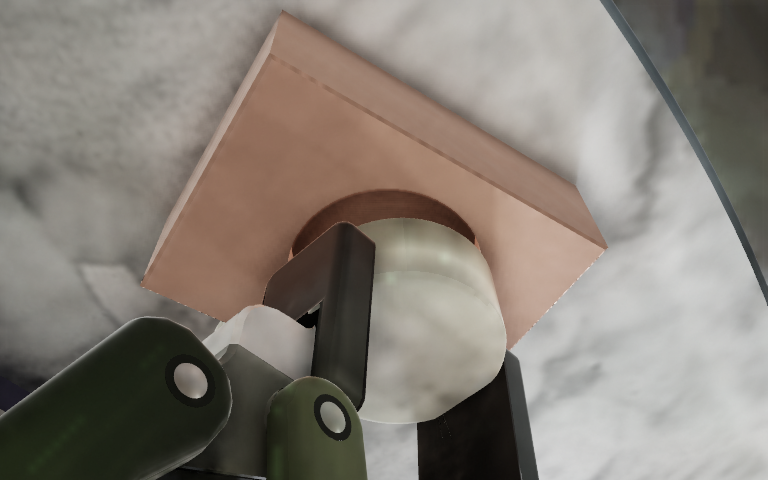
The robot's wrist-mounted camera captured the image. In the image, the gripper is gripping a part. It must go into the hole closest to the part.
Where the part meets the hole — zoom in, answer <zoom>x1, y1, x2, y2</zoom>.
<zoom>170, 60, 550, 440</zoom>
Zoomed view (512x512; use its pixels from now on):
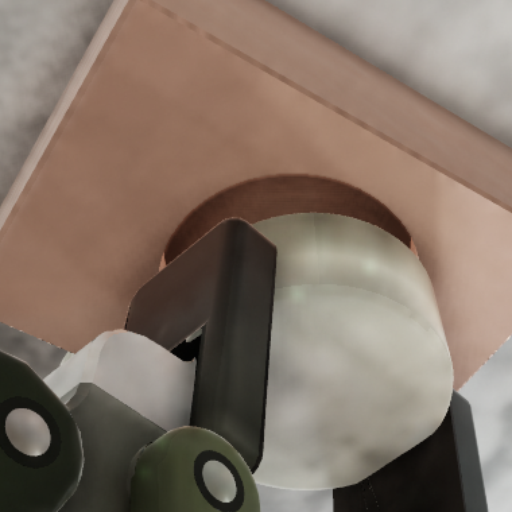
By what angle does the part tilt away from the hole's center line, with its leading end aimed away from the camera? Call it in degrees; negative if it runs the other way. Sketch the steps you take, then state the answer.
If it were straight, the part would be seen about 38° from end-on
It's seen about 39° from end-on
Its tail end leans 39 - 38 = 1° away from the camera, so its leading end points towards the camera
So: -1
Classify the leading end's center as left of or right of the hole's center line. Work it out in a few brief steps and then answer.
Leading end at x=307, y=319, hole at x=289, y=287
Gap along the axis ≈ 1.9 mm
Pushed straight in, it lands at x=307, y=310
Its miss has a component of 15.5 px right
Scale that way ≈ 6.95 px/mm
Offset = 15.5 / 6.95 = 2.2 mm
So: Right
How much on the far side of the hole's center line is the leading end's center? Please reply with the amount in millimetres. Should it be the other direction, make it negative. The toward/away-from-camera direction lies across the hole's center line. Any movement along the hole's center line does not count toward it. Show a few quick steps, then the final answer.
Leading end at x=307, y=319, hole at x=289, y=287
Gap along the axis ≈ 1.9 mm
Pushed straight in, it lands at x=307, y=310
Its miss has a component of 24.2 px away from the camera
Scale that way ≈ 5.57 px/mm
Offset = 24.2 / 5.57 = 4.3 mm
So: 4.3
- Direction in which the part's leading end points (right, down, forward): [-0.04, -0.57, 0.82]
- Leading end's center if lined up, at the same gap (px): x=290, y=295
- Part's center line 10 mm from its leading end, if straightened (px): x=311, y=365
